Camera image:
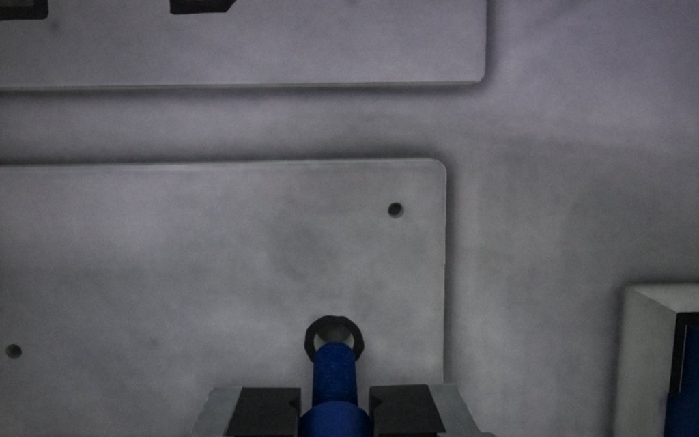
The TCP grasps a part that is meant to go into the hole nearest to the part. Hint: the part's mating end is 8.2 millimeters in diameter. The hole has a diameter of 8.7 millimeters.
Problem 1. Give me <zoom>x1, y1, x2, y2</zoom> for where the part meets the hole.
<zoom>240, 247, 430, 437</zoom>
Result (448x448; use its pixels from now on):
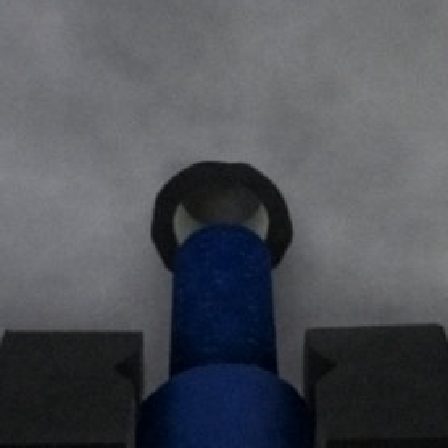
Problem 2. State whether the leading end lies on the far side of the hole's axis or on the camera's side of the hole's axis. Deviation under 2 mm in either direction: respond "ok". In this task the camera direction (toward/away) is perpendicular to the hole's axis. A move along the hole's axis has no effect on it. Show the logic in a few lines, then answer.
Leading end at (222, 259), hole at (221, 226)
Gap along the axis ≈ 8.1 mm
Pushed straight in, it lands at (222, 221)
Its miss has a component of 4.9 px towards the camera
Scale that way ≈ 10.25 px/mm
Offset = 4.9 / 10.25 = 0.5 mm
=> ok
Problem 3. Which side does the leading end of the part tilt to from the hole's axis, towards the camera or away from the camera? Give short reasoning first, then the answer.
Leading end at (222, 259)
20 mm back along its center line: (224, 434)
If it were straight, that would be at (220, 385)
The difference has a component of 51.8 px away from the camera
At about 13.2 px/mm, that's 51.8 / 13.2 = 3.9 mm
Its tail end leans asin(3.9 / 20) = 11° that way, so its leading end points towards the camera
=> towards
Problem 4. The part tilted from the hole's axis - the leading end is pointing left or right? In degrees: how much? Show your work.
Leading end at (222, 259)
20 mm back along its center line: (224, 434)
If it were straight, that would be at (220, 385)
The difference has a component of 4.6 px right
At about 14.36 px/mm, that's 4.6 / 14.36 = 0.3 mm
Its tail end leans asin(0.3 / 20) = 1° that way, so its leading end points left
=> left, 1°
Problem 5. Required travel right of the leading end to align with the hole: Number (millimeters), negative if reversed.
-0.2
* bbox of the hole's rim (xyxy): [173, 180, 268, 271]
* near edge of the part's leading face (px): (223, 218)
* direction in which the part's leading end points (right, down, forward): [-0.04, -0.36, 0.93]
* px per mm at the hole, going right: 10.8
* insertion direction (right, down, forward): [-0.02, -0.17, 0.99]
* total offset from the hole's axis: 0.5 mm
